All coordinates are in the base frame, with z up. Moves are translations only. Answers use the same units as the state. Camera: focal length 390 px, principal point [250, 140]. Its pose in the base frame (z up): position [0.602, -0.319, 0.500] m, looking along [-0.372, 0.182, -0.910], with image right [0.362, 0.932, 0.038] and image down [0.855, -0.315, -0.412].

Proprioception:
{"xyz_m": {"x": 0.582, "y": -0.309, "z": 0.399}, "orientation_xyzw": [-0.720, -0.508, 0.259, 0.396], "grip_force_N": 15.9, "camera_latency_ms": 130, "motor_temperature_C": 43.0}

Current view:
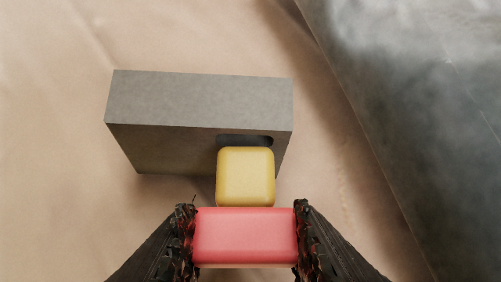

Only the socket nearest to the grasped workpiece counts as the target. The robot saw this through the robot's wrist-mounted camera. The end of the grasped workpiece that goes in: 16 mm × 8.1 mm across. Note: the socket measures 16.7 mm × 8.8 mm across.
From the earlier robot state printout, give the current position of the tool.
{"x": 0.582, "y": -0.309, "z": 0.399}
